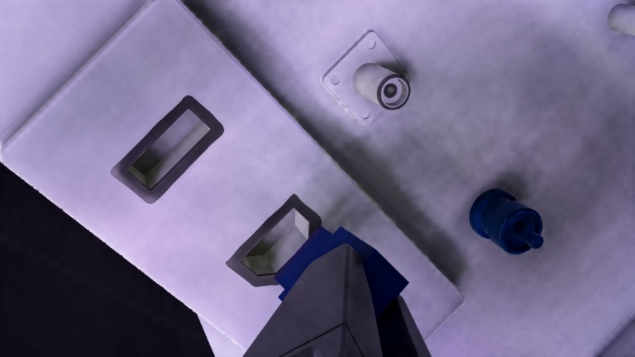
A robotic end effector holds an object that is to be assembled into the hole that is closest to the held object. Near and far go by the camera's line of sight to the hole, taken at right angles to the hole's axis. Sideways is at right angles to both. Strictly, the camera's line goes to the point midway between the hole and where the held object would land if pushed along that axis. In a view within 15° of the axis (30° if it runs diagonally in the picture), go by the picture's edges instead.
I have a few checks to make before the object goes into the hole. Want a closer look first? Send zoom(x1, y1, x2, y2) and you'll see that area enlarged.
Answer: zoom(190, 167, 380, 357)
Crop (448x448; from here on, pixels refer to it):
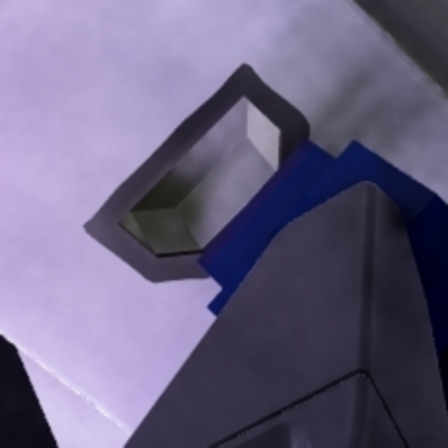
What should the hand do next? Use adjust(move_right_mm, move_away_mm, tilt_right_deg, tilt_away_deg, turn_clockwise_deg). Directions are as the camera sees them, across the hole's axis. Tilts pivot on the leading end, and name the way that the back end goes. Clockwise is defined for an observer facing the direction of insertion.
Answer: adjust(-3.0, -3.0, -7, 1, 0)
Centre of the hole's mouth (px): (212, 185)
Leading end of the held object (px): (276, 222)
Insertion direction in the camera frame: [-0.33, -0.32, 0.89]
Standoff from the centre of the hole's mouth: 8 mm
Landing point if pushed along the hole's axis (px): (250, 188)
